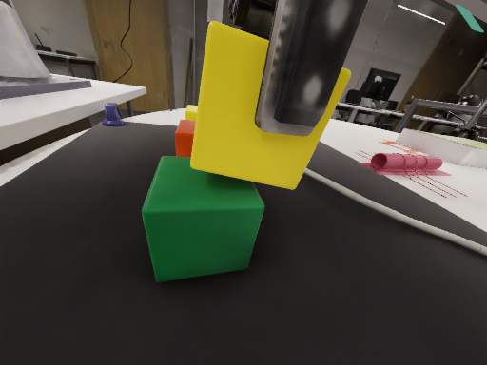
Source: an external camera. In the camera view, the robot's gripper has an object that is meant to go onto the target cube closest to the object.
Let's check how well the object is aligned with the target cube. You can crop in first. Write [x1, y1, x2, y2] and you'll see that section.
[100, 60, 370, 330]
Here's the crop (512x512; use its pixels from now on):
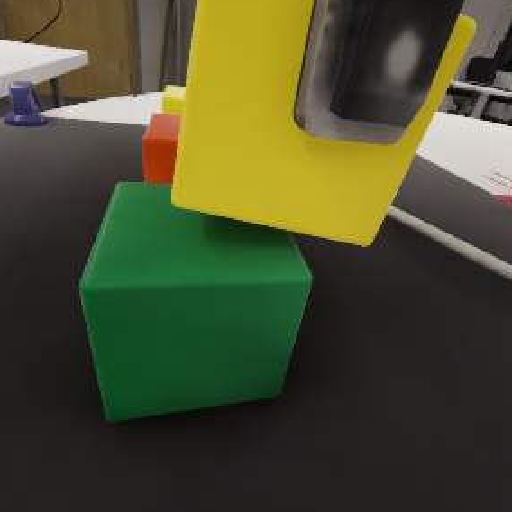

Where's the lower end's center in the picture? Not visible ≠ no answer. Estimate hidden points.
[270, 190]

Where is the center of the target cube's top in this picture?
[201, 220]

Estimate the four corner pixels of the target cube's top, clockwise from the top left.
[115, 179], [268, 186], [316, 276], [75, 285]

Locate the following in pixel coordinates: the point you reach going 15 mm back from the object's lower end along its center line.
[284, 142]

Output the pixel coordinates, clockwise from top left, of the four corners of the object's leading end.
[200, 148], [330, 180], [371, 250], [168, 208]

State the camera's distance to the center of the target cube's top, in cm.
9.1 cm

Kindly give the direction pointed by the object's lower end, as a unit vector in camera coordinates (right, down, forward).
[-0.26, 0.85, 0.47]

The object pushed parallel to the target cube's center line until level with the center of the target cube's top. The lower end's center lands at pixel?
[267, 208]

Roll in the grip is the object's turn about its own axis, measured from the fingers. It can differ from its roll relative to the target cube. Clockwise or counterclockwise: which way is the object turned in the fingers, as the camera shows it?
clockwise

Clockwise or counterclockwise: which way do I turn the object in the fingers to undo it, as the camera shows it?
counterclockwise

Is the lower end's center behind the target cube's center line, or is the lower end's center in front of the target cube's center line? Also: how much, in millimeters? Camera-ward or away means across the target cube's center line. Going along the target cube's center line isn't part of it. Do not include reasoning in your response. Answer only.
12.3 mm behind

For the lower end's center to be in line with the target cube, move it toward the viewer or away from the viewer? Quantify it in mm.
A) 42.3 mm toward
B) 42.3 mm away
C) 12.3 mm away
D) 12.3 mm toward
D

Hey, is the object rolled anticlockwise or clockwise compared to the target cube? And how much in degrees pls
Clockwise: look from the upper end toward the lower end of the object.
11° clockwise

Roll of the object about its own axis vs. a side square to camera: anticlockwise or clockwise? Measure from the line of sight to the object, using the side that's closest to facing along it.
Anticlockwise

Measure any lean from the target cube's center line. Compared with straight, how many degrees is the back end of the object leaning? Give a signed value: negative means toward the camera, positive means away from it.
+2°

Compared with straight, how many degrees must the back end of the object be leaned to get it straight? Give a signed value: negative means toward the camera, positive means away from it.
-2°
